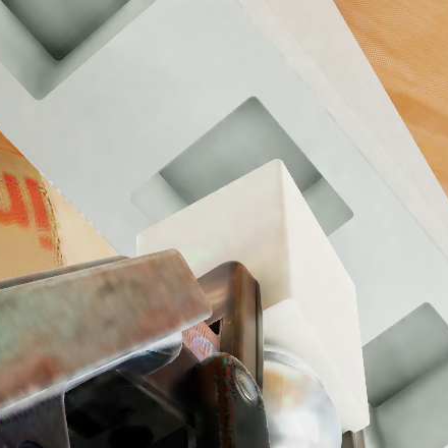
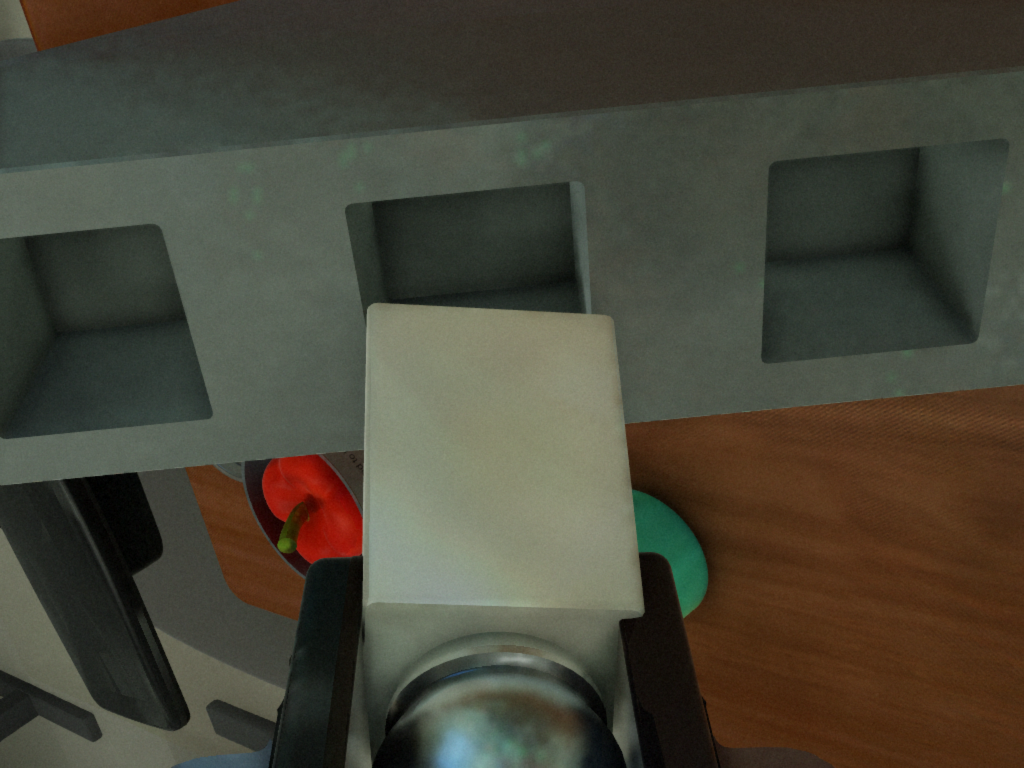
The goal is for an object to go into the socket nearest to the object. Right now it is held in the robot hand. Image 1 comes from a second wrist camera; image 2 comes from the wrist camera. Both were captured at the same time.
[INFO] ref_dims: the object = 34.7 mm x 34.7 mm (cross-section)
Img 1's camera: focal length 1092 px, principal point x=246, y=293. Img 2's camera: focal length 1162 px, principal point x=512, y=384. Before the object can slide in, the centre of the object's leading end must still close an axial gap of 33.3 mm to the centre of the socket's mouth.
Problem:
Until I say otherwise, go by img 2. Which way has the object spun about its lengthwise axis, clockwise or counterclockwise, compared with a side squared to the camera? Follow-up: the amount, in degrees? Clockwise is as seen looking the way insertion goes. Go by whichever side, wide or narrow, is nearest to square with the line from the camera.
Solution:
clockwise, 6°
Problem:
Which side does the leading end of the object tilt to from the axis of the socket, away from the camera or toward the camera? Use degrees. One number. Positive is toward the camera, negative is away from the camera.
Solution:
-1
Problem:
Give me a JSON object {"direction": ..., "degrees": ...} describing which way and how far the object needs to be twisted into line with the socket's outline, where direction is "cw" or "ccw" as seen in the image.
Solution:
{"direction": "ccw", "degrees": 10}
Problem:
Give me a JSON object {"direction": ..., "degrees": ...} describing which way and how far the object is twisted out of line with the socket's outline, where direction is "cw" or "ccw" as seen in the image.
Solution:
{"direction": "cw", "degrees": 10}
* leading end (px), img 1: x=247, y=260
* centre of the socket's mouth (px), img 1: x=242, y=206
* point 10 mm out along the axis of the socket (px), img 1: x=243, y=221
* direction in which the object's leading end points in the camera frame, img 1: [-0.03, -0.44, 0.90]
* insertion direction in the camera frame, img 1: [-0.03, -0.43, 0.90]
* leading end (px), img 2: x=483, y=408
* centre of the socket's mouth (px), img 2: x=476, y=297
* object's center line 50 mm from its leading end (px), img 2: x=493, y=659
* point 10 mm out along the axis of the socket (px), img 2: x=477, y=327
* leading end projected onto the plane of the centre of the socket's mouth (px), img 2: x=477, y=298
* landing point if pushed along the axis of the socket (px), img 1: x=242, y=204
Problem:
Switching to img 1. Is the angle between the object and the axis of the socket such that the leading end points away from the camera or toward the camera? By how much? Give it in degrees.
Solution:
toward, 1°
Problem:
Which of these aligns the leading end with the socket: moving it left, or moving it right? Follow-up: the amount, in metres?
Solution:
left, 0.0001 m
